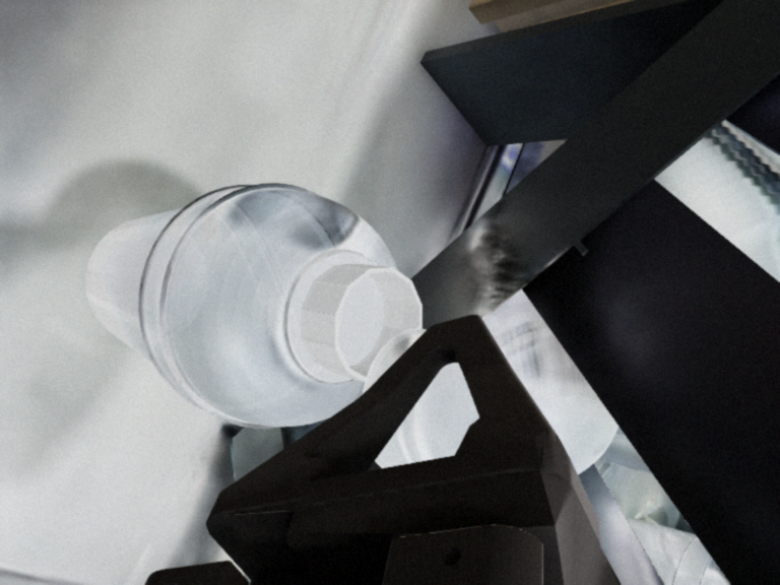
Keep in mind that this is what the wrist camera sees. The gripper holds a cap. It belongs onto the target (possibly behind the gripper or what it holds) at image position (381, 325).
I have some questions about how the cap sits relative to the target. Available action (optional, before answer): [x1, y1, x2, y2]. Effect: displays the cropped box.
[180, 115, 650, 585]
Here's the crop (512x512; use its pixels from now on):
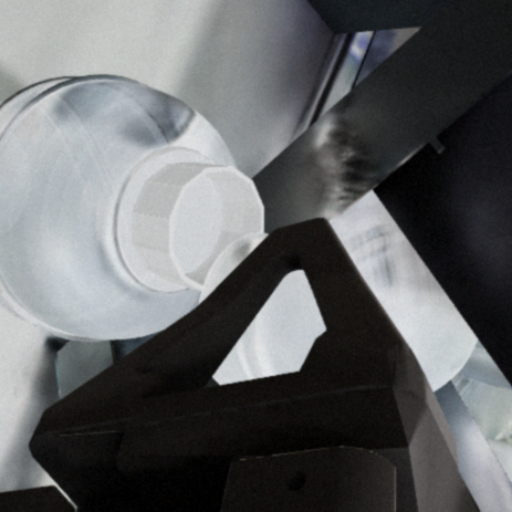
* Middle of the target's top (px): [219, 229]
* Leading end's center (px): [255, 312]
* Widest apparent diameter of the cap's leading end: 161 px
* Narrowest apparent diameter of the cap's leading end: 106 px
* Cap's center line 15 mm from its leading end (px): [299, 320]
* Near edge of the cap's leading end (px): [199, 300]
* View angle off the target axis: 42°
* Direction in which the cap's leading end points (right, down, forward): [-0.71, -0.03, 0.70]
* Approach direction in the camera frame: [-0.66, -0.09, 0.75]
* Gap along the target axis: 17.7 mm
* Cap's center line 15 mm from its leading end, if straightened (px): [296, 325]
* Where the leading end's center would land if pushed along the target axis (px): [212, 298]
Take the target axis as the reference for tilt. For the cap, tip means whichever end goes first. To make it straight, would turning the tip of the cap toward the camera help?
No
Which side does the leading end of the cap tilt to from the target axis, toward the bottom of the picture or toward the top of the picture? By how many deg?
5° down
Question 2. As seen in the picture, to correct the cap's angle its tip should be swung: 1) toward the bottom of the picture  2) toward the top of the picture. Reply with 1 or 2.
2
